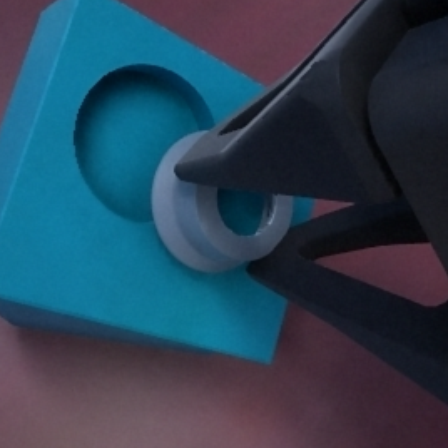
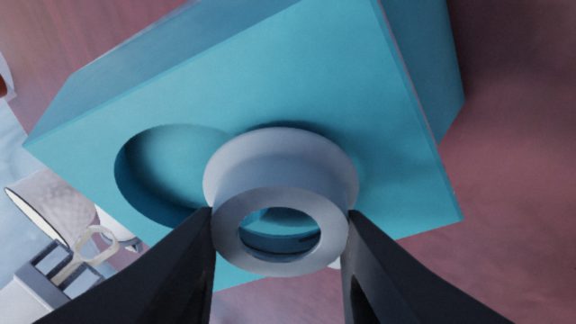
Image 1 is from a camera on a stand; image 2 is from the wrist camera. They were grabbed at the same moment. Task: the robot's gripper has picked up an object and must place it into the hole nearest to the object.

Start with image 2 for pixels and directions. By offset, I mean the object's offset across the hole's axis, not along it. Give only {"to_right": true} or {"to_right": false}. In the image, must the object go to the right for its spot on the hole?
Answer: {"to_right": false}
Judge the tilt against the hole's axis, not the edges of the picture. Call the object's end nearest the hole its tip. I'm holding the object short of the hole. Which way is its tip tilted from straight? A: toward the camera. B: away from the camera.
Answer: B
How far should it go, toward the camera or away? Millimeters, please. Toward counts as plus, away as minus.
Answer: -6 mm
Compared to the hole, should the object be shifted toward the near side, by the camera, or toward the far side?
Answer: Toward the far side, 6 mm.
